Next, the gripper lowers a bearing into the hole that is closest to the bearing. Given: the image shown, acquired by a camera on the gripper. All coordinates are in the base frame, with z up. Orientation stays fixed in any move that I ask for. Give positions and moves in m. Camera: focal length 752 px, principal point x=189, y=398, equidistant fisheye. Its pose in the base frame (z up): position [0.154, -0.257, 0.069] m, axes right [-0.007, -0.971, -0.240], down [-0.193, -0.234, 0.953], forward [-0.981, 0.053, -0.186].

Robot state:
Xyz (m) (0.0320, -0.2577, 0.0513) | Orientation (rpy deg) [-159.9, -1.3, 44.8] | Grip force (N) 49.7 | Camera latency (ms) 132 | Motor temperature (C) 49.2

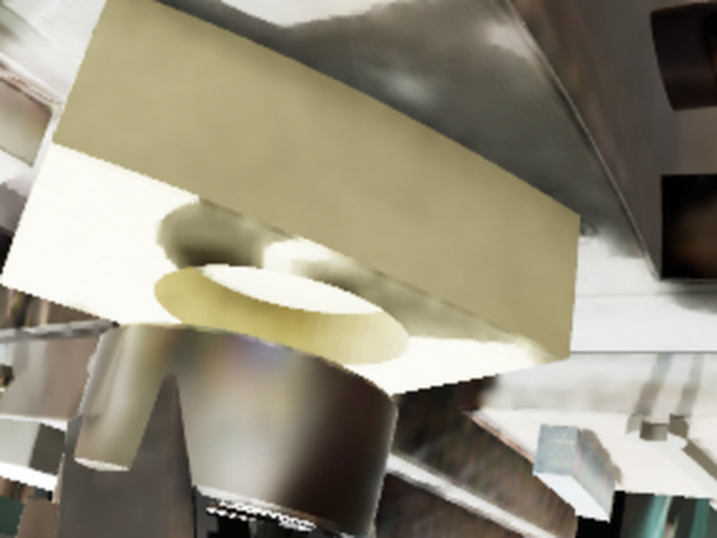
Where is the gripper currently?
(0.0320, -0.2577, 0.0513)
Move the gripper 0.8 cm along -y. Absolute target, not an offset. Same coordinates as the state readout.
(0.0320, -0.2657, 0.0513)
